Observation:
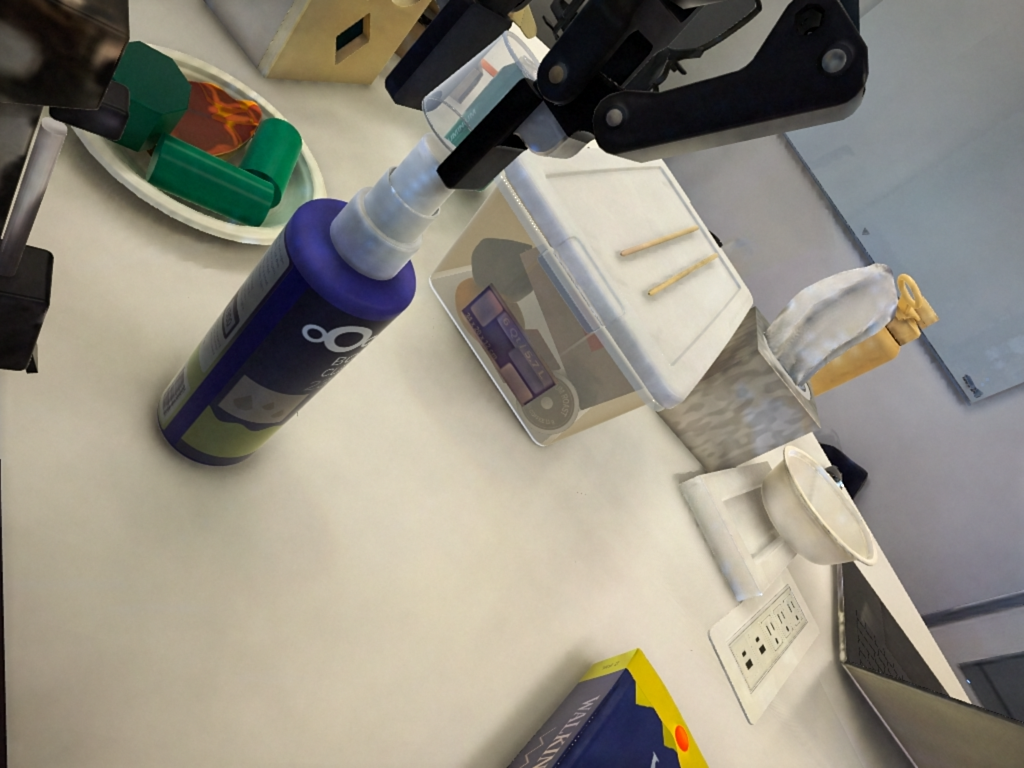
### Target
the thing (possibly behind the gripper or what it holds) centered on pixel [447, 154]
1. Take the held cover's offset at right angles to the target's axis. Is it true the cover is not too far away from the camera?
No
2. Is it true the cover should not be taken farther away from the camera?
Yes
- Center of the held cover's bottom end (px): (453, 132)
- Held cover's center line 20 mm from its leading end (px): (498, 87)
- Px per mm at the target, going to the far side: 1.4
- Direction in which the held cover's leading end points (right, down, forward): [-0.73, 0.44, 0.53]
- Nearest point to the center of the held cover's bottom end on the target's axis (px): (454, 146)
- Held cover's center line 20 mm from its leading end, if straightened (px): (495, 83)
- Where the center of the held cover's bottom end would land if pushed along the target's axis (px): (446, 140)
